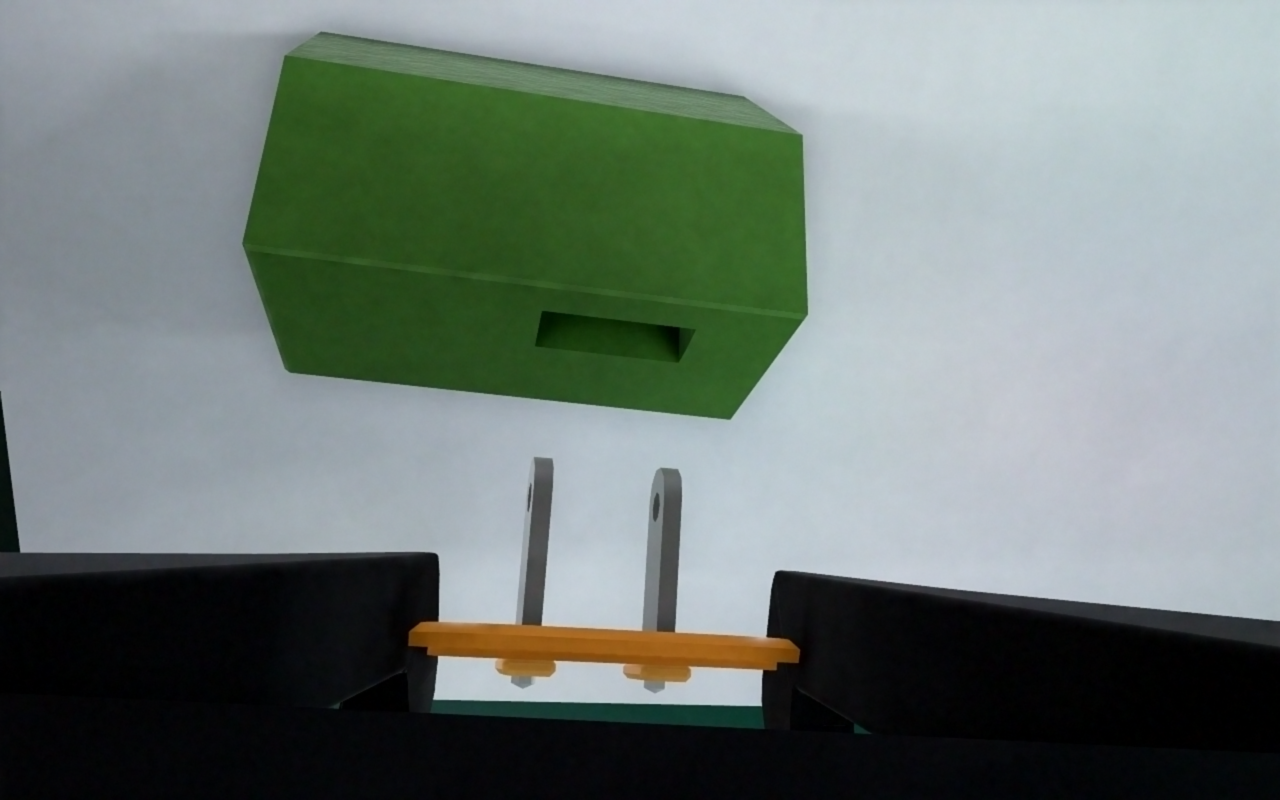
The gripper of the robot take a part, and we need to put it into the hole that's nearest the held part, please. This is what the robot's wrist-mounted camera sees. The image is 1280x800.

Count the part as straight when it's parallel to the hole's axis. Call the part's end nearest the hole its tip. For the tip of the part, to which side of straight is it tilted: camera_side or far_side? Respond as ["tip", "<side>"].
["tip", "camera_side"]
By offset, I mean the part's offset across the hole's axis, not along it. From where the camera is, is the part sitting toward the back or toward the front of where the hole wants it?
front
